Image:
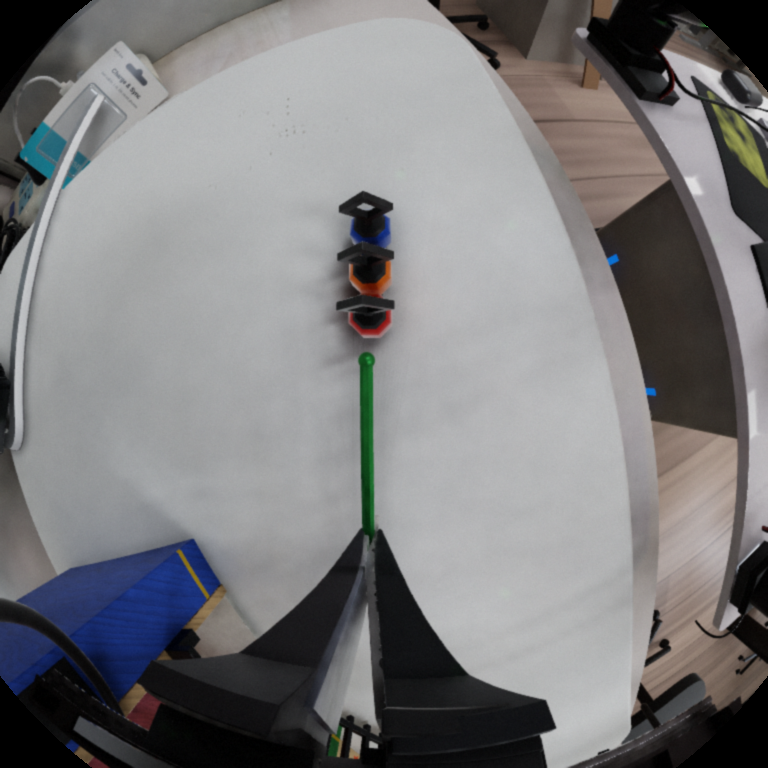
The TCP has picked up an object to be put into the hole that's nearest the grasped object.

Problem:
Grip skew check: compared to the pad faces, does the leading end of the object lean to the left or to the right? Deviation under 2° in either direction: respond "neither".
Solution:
neither
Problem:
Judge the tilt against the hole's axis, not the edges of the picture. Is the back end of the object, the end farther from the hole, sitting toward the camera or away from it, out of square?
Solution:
Toward the camera
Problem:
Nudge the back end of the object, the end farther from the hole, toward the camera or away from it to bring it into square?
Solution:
Away from it
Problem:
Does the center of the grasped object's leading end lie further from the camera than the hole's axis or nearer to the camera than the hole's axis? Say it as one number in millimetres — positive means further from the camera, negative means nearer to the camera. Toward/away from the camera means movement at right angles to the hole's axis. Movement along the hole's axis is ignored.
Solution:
-3.1
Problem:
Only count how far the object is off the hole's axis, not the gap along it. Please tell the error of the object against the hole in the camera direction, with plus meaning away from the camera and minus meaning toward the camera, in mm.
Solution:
-3.1 mm
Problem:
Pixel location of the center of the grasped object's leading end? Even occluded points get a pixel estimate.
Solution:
[366, 351]
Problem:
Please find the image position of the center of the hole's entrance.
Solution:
[365, 259]
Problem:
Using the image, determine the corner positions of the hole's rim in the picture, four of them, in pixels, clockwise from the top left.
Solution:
[347, 260], [363, 253], [383, 259], [367, 265]
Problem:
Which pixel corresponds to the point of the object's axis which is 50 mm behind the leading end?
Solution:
[368, 508]
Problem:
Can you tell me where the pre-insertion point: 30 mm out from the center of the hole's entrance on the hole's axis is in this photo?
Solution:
[365, 348]
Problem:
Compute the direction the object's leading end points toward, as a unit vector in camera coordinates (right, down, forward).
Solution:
[-0.01, -1.00, 0.02]
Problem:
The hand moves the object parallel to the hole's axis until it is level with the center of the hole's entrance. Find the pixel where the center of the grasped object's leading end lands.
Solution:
[366, 256]
